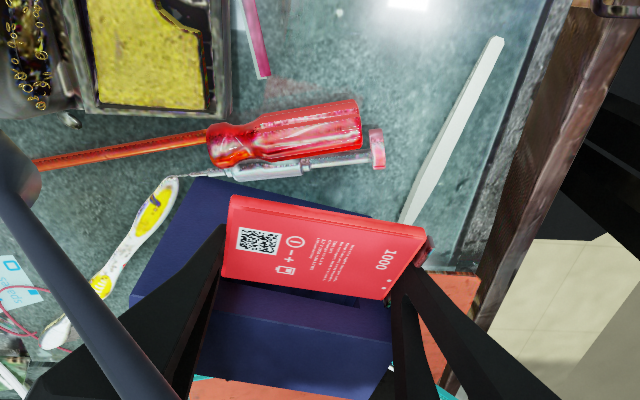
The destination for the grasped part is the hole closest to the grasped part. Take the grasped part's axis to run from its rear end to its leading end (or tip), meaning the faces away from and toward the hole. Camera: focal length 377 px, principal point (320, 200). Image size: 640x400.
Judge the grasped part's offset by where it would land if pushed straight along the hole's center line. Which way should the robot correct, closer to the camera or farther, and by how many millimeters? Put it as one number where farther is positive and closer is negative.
-2.6 mm

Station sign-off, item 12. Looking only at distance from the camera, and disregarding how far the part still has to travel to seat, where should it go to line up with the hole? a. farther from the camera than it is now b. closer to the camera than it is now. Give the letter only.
b

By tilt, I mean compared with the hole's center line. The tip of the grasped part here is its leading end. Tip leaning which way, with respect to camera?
Away from the camera.

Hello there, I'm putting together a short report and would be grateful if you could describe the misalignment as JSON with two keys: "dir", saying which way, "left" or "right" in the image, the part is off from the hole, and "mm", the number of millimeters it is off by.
{"dir": "right", "mm": 12.7}
